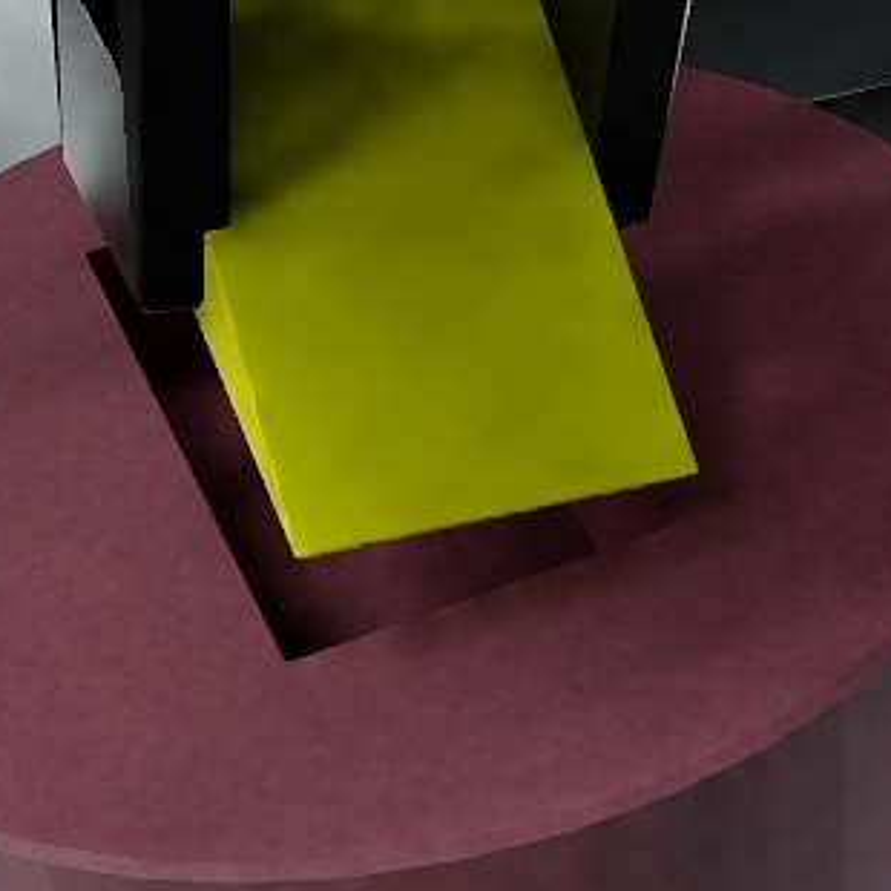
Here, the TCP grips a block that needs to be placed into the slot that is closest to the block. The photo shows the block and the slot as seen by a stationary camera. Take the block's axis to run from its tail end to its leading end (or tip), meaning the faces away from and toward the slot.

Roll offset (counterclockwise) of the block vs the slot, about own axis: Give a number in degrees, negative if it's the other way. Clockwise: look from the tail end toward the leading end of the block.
-2
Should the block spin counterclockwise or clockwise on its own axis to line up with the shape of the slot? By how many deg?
counterclockwise, 2°
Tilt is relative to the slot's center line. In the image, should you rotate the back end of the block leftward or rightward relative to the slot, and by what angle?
Leftward, 10°
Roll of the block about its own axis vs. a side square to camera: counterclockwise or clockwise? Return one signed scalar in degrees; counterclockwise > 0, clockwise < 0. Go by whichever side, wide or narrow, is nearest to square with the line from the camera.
+20
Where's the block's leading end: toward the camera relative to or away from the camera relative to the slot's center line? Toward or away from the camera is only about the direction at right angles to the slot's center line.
toward
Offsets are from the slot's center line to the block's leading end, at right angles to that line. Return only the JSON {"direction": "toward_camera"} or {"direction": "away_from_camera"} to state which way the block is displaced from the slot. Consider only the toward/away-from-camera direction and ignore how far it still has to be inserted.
{"direction": "toward_camera"}
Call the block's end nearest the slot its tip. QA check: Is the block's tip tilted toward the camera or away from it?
The tip is tilted 8° away from the camera.
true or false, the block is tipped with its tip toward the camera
false
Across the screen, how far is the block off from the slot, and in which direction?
3 mm to the right
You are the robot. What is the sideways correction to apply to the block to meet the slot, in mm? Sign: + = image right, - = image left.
-3 mm
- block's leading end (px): [366, 246]
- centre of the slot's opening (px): [349, 373]
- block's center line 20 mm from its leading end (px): [377, 20]
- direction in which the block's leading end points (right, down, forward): [-0.04, 0.64, 0.77]
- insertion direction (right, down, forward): [0.15, 0.72, 0.68]
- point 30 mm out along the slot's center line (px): [285, 36]
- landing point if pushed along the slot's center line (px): [390, 380]
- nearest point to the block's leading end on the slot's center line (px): [324, 240]
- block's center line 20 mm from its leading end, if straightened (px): [324, 5]
